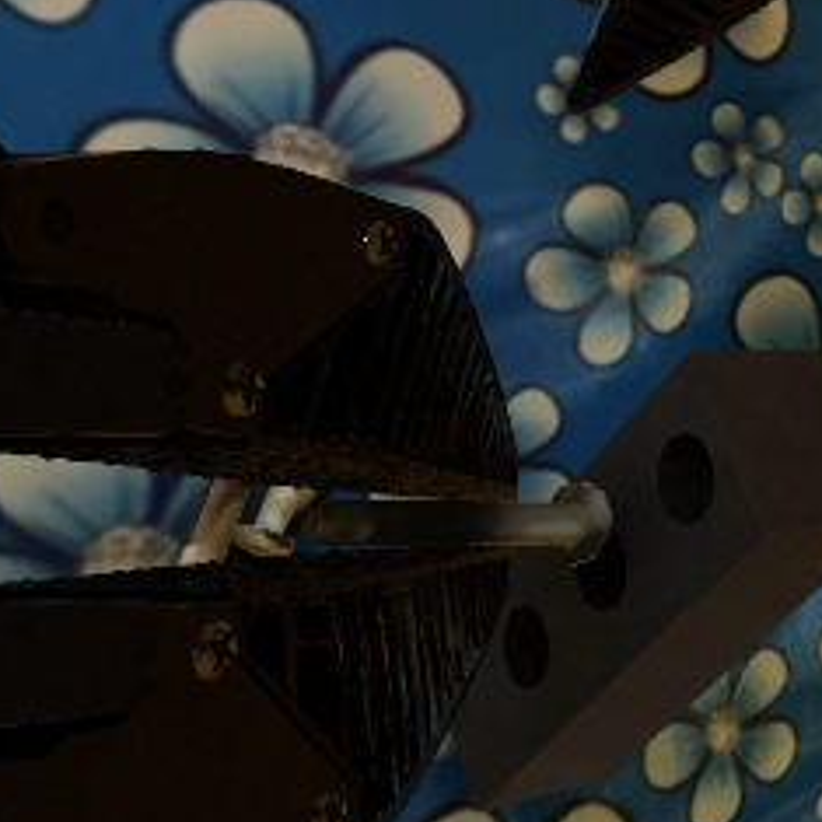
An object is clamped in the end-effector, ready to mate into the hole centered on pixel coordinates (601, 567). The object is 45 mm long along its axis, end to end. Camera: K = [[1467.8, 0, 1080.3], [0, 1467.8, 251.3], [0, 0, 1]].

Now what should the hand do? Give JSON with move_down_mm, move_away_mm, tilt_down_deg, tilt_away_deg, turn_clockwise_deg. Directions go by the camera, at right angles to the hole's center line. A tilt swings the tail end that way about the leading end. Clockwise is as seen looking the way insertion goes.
{"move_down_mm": 6.6, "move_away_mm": 8.2, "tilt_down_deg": 4, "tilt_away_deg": 14, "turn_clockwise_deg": 0}
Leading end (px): (590, 522)
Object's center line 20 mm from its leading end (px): (481, 522)
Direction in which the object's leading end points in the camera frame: [0.42, 0.16, 0.89]
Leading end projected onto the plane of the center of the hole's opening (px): (630, 518)
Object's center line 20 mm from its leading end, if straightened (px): (458, 537)
